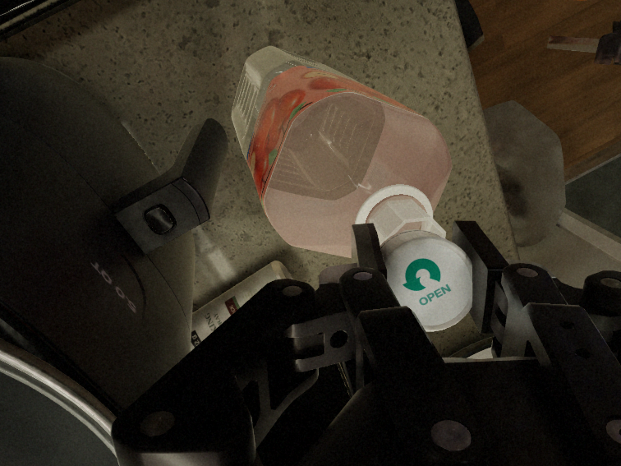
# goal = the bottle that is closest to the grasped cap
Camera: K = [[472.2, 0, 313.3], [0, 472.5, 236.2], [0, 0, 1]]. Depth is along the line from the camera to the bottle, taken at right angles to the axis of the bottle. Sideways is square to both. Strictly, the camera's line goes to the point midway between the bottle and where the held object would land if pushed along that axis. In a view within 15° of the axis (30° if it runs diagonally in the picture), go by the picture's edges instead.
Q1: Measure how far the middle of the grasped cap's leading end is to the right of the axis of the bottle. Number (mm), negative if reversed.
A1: -6.3
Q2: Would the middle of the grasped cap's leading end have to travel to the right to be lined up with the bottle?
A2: yes
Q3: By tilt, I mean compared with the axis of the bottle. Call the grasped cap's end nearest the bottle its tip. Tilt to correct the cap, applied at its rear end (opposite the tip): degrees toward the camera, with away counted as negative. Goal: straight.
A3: -25°
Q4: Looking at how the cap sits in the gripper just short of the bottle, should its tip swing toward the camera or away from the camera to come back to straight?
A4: Its tip should swing 25° toward the camera.
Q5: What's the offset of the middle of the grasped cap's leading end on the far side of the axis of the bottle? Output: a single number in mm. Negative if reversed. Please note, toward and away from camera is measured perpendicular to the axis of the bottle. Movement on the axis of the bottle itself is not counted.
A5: 1.7
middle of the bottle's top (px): (415, 247)
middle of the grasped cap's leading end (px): (414, 274)
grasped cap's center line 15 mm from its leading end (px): (422, 282)
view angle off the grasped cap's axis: 14 deg
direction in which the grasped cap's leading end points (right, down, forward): [0.03, -0.10, 0.99]
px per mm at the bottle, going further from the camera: 2.2
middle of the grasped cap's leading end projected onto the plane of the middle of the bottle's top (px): (404, 261)
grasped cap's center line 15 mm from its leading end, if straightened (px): (433, 297)
